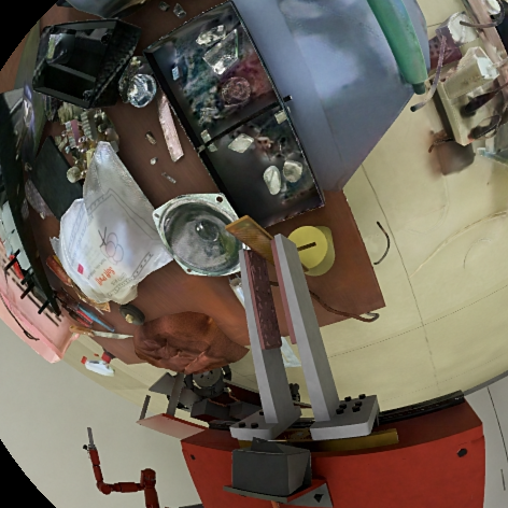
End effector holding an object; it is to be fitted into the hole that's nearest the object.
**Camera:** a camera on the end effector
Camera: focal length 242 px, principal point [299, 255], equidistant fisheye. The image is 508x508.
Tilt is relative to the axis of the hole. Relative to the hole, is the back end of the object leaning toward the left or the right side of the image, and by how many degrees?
Toward the left side, 7 degrees
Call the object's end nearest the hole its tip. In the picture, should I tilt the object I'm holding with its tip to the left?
Yes
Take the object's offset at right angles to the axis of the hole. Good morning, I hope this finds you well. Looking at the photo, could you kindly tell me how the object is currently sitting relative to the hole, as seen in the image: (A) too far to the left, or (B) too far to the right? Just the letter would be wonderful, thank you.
A
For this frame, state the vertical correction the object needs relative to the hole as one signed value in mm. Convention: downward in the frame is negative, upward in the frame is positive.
+20 mm
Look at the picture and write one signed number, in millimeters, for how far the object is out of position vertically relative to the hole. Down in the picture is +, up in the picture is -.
+20 mm
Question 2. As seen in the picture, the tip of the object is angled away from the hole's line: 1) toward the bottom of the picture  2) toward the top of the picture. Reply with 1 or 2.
1
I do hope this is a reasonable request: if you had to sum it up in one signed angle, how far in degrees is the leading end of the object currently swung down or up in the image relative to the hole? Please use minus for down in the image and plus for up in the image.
-10°
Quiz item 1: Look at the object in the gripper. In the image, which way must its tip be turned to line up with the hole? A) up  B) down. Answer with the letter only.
A
